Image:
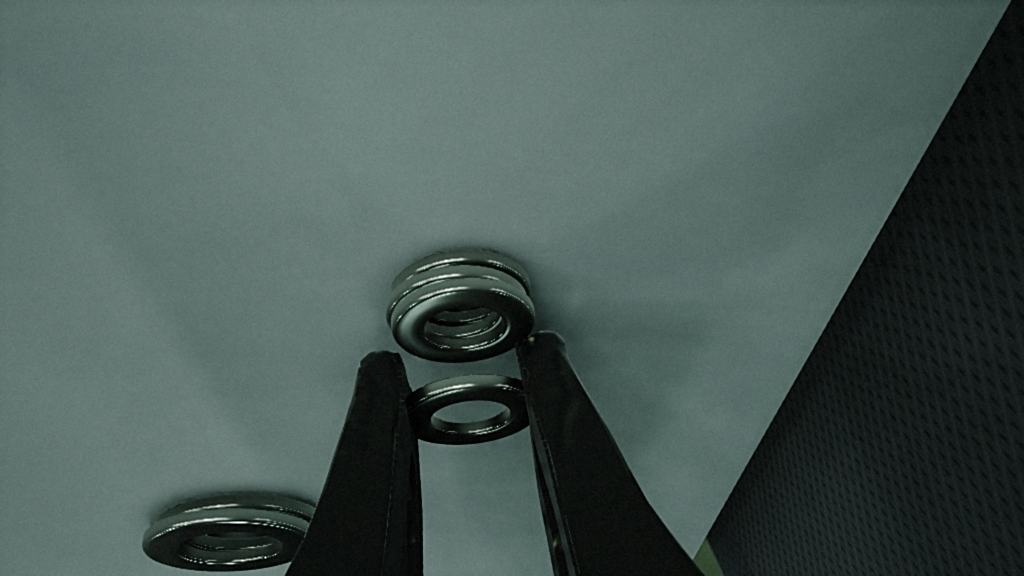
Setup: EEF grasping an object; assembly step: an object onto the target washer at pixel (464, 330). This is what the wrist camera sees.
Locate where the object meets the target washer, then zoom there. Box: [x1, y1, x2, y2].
[300, 240, 540, 480]
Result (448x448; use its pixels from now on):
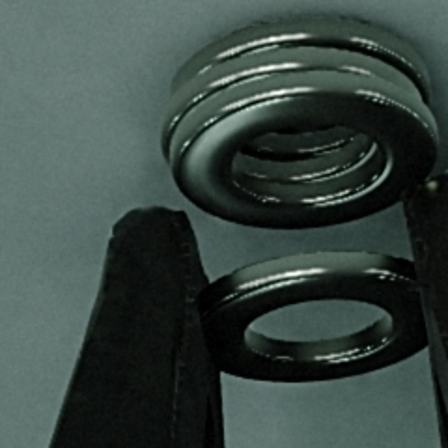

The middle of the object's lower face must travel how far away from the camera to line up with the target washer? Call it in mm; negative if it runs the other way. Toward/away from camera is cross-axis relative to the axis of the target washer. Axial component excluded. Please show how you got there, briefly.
Leading end at [316, 309], target washer at [306, 168]
Gap along the axis ≈ 7.5 mm
Pushed straight on, it lands at [308, 221]
Its miss has a component of 53.5 px farther from the camera
Scale that way ≈ 6.61 px/mm
Offset = 53.5 / 6.61 = 8.1 mm
So: -8.1

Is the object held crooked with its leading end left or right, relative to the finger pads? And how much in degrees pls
0°

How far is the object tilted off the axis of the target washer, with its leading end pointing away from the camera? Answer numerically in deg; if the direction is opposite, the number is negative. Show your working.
If it were straight, the object would be seen about 64° from end-on
It's seen about 66° from end-on
Its tail end leans 66 - 64 = 2° farther from the camera, so its leading end points closer to the camera
So: -2

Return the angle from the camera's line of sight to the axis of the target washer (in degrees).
59

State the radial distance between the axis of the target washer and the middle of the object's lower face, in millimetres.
8.1
